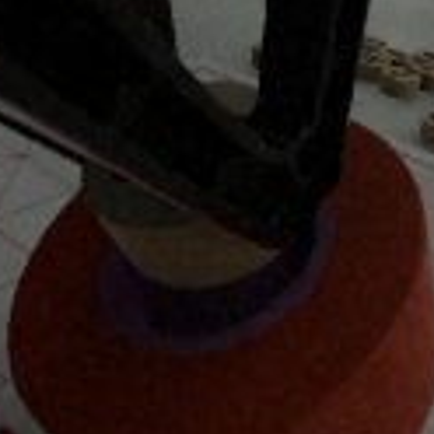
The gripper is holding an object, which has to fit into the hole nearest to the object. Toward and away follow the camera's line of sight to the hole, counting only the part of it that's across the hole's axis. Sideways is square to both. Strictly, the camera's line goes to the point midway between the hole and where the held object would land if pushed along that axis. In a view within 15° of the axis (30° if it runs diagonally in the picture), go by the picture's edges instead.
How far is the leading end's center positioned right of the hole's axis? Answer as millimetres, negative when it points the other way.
2
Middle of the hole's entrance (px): [218, 241]
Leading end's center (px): [220, 210]
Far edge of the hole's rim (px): [183, 184]
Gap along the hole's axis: 4 mm
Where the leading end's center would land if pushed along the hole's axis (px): [231, 228]
